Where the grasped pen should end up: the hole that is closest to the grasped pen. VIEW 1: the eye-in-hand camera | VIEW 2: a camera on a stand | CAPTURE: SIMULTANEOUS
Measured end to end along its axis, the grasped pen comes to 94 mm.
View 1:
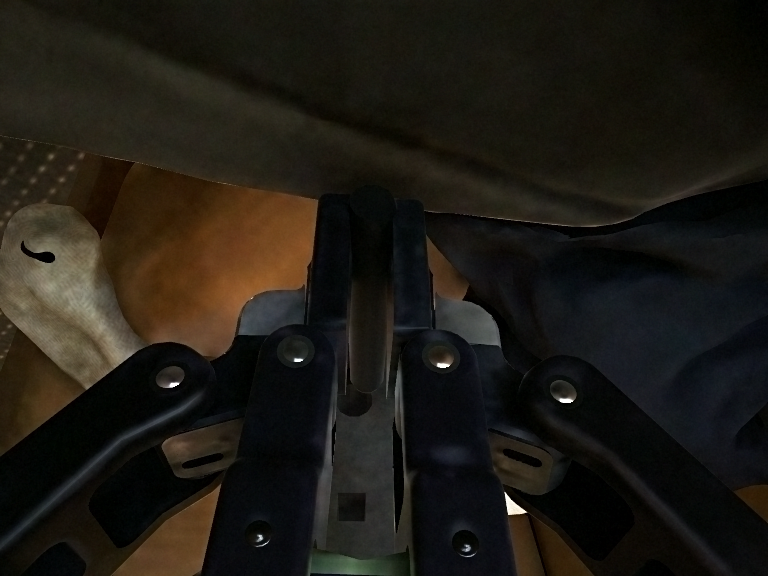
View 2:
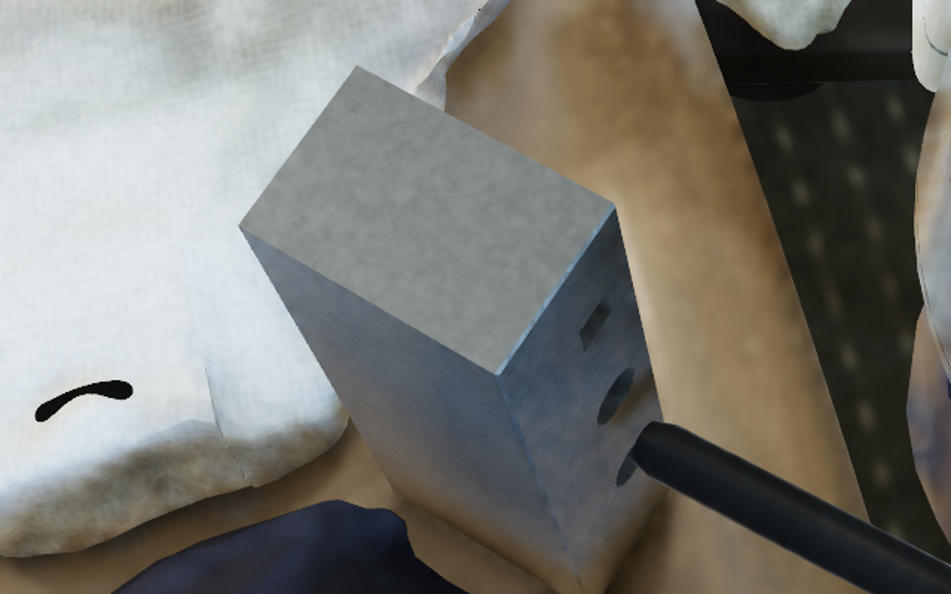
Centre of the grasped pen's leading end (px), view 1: [366, 380]
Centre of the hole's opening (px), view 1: [354, 400]
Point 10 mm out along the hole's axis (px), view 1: [354, 385]
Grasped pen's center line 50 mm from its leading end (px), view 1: [369, 308]
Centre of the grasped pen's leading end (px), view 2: [645, 442]
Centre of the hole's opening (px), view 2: [615, 396]
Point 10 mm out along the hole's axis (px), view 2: [661, 422]
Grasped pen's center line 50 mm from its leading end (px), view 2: [881, 565]
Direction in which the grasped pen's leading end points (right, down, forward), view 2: [-0.80, -0.40, 0.45]
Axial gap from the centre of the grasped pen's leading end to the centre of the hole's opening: 0.9 cm
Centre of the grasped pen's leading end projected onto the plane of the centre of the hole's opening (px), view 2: [605, 418]
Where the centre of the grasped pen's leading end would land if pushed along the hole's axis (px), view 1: [366, 393]
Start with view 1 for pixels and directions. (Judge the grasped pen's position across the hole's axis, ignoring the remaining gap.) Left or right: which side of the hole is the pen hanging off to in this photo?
right
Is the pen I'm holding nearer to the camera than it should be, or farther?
It's farther than it should be.
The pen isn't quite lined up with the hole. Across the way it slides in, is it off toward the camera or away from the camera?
away
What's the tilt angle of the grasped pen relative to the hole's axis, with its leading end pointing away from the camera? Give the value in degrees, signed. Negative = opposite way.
7
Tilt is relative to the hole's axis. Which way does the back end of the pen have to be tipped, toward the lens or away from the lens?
Away from the lens
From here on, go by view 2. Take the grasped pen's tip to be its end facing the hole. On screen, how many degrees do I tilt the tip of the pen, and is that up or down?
2°, up
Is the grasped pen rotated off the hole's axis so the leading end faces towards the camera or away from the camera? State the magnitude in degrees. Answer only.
Away, 7 deg
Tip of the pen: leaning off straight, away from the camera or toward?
Away
